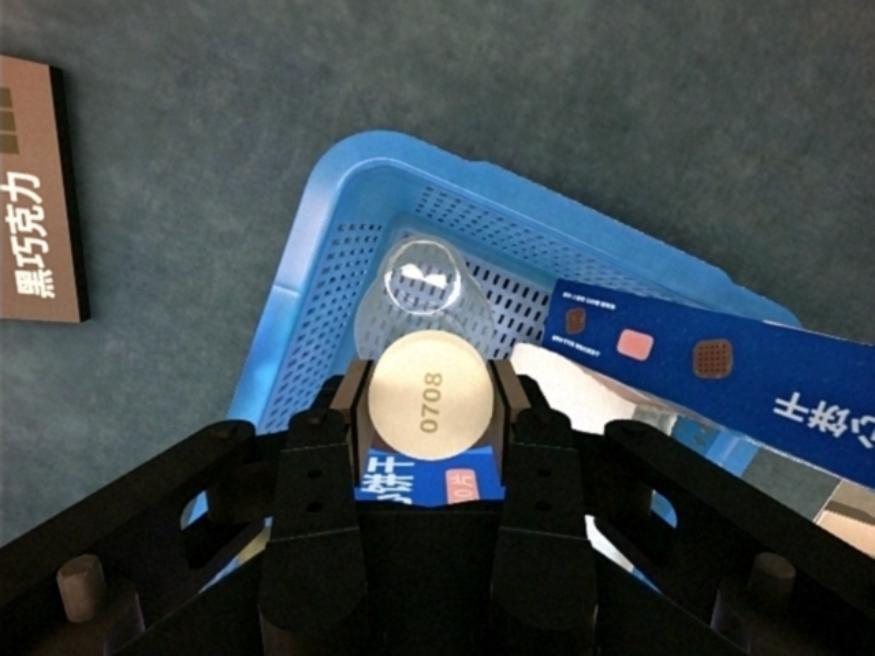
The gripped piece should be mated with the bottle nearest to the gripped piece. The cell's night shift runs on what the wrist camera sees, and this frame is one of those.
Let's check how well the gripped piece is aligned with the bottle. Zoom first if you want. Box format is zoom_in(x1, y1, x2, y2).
zoom_in(360, 310, 540, 490)
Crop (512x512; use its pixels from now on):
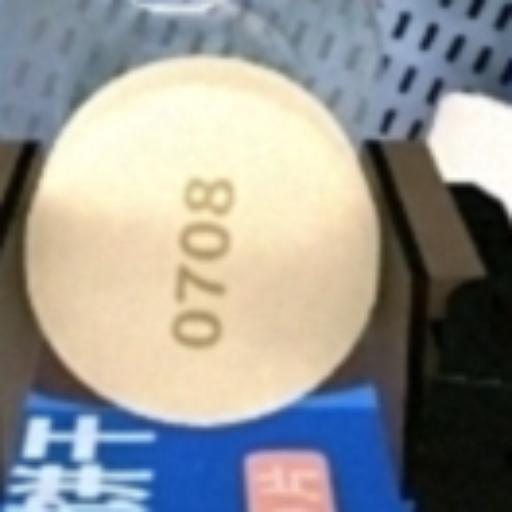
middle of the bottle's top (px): (185, 142)
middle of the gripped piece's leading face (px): (202, 211)
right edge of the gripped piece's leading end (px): (364, 209)
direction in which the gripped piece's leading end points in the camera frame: [-0.02, -0.20, 0.98]
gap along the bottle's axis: 21.8 mm
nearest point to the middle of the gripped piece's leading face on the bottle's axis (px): (186, 208)
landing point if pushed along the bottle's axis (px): (200, 145)
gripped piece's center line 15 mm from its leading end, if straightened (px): (204, 268)
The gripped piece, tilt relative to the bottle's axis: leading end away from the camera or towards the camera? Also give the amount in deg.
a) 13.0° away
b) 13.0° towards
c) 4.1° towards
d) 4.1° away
d
